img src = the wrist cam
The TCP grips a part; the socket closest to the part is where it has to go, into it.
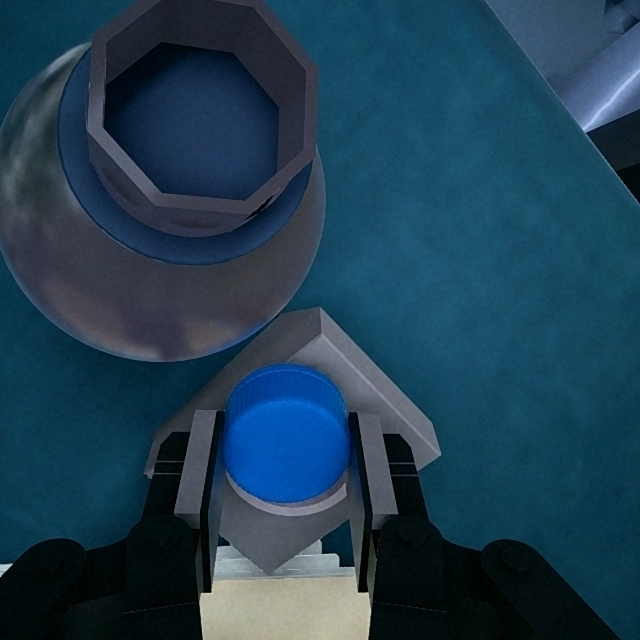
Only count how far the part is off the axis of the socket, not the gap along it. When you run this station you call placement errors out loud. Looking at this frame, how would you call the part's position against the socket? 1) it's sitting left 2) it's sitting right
1
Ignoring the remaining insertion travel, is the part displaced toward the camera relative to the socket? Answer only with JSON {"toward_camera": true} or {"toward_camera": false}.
{"toward_camera": true}
